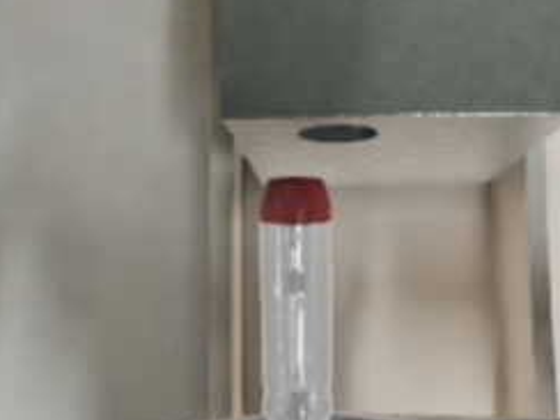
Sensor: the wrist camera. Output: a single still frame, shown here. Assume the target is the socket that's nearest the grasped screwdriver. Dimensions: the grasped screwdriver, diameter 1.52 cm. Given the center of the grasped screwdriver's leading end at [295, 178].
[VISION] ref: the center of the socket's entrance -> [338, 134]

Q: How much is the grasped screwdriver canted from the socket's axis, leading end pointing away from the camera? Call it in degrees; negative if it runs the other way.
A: -13
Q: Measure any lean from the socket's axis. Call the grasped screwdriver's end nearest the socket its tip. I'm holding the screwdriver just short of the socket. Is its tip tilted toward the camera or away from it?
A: Toward the camera.
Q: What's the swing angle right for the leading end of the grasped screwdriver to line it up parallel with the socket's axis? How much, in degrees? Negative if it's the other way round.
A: 0
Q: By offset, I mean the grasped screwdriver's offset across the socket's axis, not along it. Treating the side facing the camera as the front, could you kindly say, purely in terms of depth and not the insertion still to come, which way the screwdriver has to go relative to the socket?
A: Toward the front
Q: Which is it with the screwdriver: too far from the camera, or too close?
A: Too far from the camera, 5.1 mm.
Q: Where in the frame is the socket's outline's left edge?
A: [297, 134]
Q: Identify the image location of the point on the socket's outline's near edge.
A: [339, 124]
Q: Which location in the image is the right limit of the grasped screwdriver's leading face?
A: [325, 178]
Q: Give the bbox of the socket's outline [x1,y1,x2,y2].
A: [297, 124, 378, 143]
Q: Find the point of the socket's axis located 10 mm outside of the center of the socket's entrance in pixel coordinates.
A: [338, 183]
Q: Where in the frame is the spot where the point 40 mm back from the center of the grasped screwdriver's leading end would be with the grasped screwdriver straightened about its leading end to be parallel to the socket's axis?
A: [297, 374]
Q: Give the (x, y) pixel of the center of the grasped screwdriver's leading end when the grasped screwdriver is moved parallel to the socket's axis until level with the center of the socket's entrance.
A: [294, 140]
